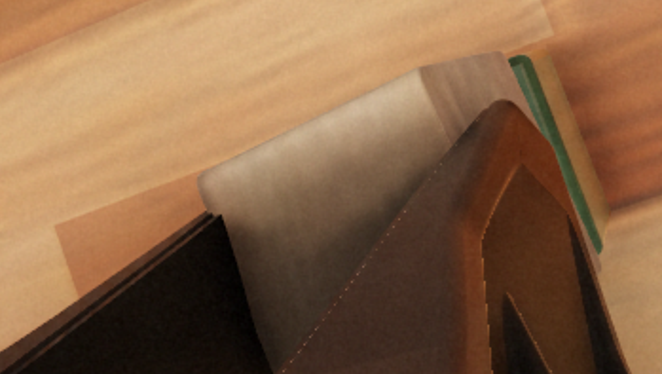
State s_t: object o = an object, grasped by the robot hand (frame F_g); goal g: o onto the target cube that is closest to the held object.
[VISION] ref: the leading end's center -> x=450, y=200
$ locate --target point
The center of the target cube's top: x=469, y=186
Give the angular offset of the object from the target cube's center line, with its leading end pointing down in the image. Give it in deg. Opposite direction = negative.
-1.6
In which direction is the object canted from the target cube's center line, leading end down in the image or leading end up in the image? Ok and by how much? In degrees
1.6° up
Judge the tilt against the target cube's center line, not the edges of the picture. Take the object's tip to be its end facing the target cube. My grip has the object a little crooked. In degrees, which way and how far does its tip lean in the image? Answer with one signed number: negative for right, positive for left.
-9.5°
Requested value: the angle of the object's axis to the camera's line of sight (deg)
23.1
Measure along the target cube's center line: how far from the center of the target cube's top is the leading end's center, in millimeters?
Hard to tell when looking along the axis: probably 5 to 22 mm. A look from the side would settle it.
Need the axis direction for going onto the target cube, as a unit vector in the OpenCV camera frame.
[0.26, -0.02, 0.97]
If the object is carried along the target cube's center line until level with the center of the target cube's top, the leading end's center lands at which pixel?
x=468, y=183
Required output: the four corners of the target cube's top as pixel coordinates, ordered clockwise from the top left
x=340, y=120, x=526, y=50, x=606, y=256, x=414, y=317
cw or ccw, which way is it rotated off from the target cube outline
ccw
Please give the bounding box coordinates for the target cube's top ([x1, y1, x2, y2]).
[340, 50, 606, 317]
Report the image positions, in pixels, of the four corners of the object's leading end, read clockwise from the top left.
x=312, y=138, x=503, y=47, x=605, y=269, x=401, y=344
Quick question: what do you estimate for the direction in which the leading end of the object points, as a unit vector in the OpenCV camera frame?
[0.42, -0.04, 0.91]
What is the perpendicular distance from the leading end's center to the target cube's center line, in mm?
0.4
